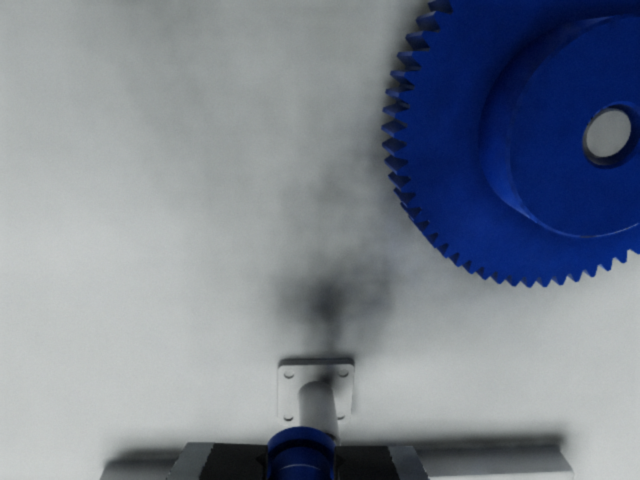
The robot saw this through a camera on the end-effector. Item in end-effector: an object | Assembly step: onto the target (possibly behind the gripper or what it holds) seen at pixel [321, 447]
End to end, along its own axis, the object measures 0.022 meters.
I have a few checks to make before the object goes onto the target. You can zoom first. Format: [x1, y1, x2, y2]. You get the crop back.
[210, 330, 360, 480]
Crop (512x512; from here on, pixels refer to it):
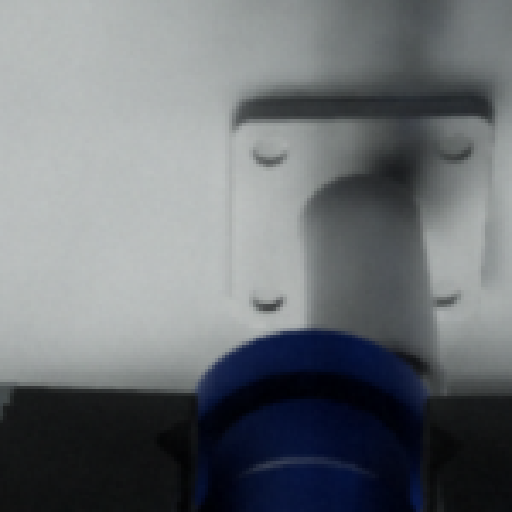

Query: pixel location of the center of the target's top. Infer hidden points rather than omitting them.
(379, 399)

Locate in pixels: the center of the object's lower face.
(311, 422)

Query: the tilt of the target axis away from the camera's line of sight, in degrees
47 deg

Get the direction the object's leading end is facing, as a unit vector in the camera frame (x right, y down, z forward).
[-0.01, -0.35, 0.94]

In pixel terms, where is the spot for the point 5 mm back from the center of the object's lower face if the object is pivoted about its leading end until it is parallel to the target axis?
(315, 495)

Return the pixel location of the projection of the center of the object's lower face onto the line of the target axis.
(381, 418)

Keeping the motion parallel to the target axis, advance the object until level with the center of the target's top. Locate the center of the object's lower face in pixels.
(310, 403)

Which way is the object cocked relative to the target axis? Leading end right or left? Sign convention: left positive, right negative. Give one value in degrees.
-4

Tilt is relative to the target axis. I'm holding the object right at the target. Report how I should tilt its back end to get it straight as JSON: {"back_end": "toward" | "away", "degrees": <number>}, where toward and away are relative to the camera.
{"back_end": "away", "degrees": 2}

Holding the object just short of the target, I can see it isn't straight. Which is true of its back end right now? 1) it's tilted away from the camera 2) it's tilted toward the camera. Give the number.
2

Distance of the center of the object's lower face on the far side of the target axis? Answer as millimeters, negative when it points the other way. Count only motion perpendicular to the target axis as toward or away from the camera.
-0.3

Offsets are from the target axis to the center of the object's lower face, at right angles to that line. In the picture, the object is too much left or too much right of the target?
Too much left
